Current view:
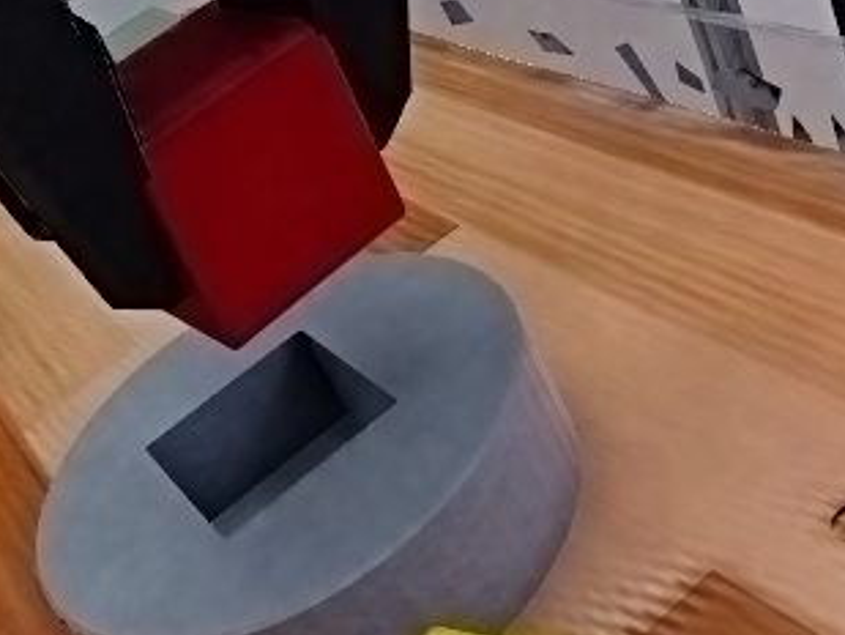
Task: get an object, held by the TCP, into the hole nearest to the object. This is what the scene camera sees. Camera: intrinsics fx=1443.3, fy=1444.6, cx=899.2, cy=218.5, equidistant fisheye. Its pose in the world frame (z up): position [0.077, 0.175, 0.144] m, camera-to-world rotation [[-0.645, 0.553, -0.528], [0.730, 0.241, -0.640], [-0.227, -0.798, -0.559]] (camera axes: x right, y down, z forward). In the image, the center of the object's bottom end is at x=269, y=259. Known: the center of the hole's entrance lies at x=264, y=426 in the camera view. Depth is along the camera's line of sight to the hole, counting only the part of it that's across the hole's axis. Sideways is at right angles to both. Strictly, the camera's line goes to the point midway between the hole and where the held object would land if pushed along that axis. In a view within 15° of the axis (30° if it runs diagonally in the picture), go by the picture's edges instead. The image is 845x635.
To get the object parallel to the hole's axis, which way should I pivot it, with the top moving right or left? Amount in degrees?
0 degrees

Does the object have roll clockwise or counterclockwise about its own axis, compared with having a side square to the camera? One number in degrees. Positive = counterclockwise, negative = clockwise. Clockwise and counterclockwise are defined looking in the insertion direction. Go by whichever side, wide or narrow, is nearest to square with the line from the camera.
18

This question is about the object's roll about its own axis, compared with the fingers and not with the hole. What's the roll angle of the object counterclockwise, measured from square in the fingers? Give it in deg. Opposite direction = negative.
-1

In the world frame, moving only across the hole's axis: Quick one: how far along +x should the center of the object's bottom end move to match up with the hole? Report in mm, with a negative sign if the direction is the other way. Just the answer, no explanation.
10.2

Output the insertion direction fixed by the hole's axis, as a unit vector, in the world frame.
[0.00, 0.00, -1.00]

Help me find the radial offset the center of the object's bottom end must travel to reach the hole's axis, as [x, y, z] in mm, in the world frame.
[10.2, -13.0, 0.0]

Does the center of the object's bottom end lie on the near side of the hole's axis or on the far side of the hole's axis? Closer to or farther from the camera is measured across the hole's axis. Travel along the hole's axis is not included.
near side

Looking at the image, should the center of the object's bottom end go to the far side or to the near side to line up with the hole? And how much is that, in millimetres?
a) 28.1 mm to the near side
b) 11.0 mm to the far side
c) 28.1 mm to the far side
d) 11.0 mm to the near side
b

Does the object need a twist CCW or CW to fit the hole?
It needs a 6° twist CW.

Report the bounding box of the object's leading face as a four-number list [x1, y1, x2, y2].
[140, 179, 412, 356]

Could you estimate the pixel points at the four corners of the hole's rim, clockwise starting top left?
x=144, y=448, x=300, y=329, x=399, y=401, x=224, y=540

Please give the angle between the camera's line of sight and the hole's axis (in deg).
59 degrees

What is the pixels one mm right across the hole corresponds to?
6.9

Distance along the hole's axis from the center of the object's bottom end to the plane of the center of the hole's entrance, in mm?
27.0 mm

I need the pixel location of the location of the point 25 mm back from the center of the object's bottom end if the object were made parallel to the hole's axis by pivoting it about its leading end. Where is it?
x=181, y=94

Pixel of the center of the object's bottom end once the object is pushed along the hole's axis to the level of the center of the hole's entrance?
x=359, y=415
